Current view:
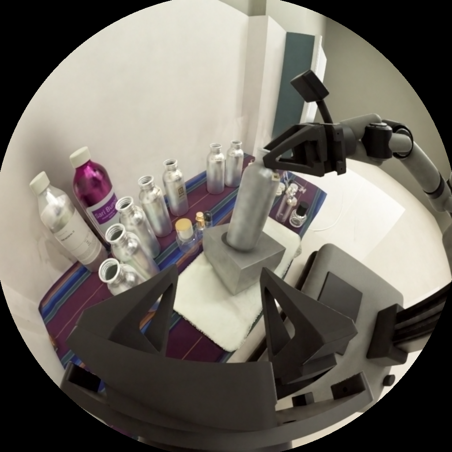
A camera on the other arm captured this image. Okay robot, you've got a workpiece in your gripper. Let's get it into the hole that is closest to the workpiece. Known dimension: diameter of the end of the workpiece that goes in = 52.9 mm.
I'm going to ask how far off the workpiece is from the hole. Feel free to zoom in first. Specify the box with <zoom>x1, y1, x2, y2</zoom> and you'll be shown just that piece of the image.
<zoom>150, 140, 330, 320</zoom>
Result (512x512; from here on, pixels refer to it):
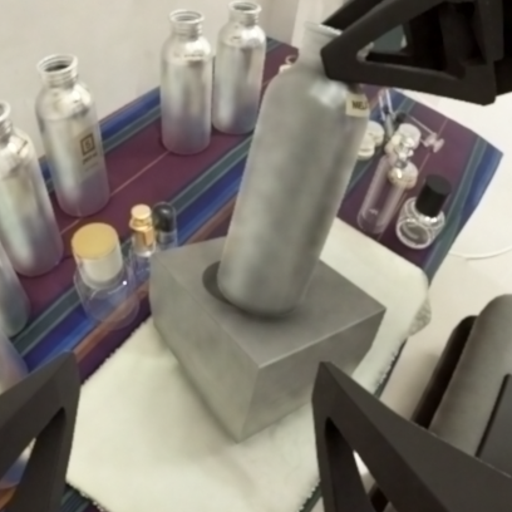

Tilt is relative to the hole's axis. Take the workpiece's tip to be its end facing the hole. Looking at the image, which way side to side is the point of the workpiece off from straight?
Left

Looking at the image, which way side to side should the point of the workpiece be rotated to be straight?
Right

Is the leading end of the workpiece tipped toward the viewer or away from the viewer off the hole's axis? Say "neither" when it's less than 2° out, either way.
neither

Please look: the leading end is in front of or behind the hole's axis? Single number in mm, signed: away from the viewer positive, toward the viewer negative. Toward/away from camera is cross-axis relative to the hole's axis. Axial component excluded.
-10

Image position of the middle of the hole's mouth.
(245, 281)

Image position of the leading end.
(259, 288)

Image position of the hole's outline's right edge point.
(287, 289)

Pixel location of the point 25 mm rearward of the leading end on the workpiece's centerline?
(271, 253)

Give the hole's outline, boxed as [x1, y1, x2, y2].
[202, 258, 287, 308]

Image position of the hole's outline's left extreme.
(202, 273)

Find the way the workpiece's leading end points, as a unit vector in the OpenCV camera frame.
[-0.21, 0.82, 0.52]

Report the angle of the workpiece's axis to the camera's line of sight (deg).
55

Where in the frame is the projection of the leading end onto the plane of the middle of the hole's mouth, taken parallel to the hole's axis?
(258, 293)

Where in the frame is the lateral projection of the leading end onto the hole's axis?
(246, 276)
